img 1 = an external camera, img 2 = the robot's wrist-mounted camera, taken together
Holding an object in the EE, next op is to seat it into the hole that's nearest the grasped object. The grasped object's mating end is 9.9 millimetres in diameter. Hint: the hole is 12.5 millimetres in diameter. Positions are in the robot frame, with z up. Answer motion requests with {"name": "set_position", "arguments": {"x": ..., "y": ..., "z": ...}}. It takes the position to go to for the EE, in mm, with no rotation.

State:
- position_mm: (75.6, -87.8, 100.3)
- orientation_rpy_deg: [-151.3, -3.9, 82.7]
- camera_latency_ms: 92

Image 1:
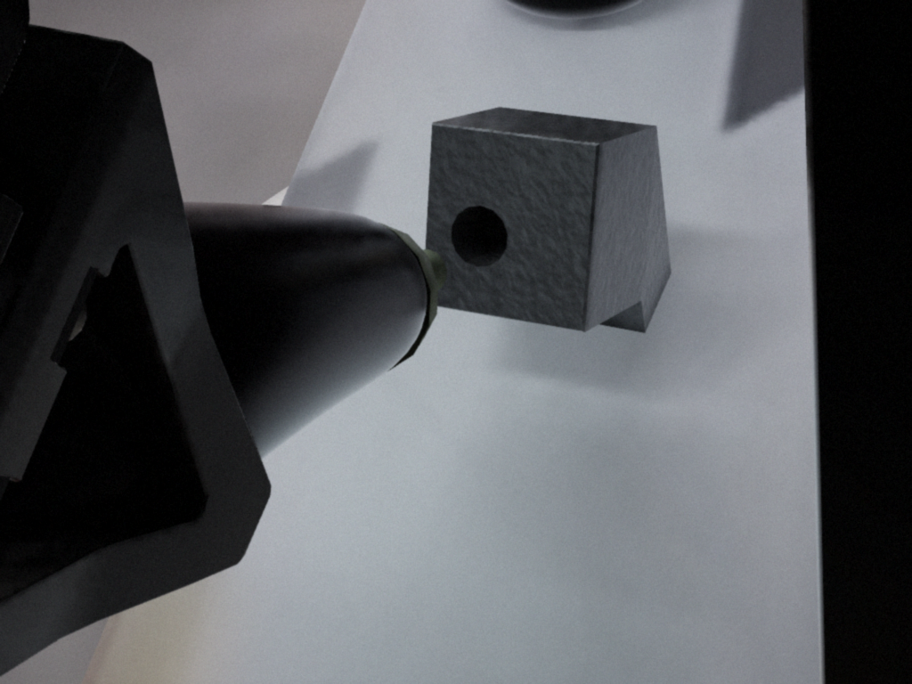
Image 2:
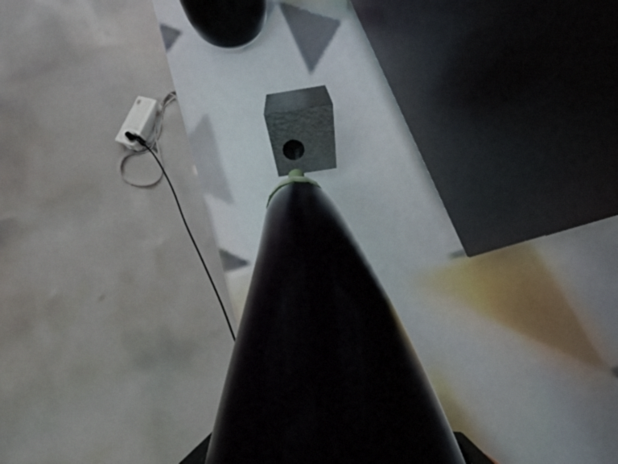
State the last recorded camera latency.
92 ms
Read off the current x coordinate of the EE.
75.6 mm
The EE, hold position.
{"name": "set_position", "arguments": {"x": 75.6, "y": -87.8, "z": 100.3}}
